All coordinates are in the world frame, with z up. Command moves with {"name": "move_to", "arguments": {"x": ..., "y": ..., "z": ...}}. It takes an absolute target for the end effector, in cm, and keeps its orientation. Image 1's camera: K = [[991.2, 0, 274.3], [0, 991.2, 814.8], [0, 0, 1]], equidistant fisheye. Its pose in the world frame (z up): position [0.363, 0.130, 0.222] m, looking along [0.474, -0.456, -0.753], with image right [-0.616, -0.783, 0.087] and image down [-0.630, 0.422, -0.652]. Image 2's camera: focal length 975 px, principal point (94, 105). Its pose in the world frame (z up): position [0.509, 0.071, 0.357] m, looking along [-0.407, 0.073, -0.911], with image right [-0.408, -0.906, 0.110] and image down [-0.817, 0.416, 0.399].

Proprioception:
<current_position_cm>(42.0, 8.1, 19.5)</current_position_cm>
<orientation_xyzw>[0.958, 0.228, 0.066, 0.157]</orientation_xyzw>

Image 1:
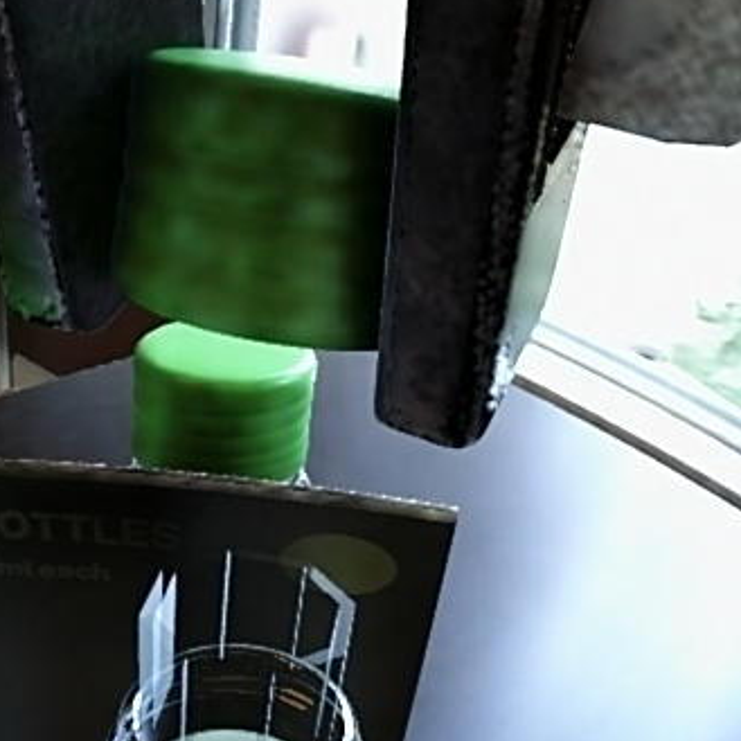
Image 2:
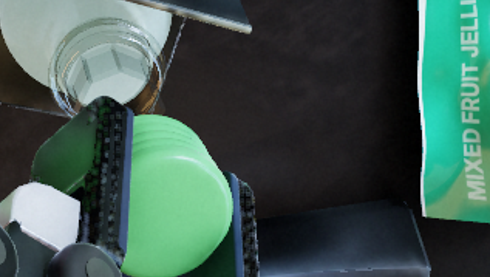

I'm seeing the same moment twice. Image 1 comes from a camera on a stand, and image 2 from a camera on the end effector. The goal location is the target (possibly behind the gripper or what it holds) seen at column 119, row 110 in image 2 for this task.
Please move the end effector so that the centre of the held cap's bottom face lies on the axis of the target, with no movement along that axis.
{"name": "move_to", "arguments": {"x": 42.0, "y": 8.1, "z": 19.5}}
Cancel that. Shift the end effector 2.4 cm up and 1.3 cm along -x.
{"name": "move_to", "arguments": {"x": 40.7, "y": 8.1, "z": 21.9}}
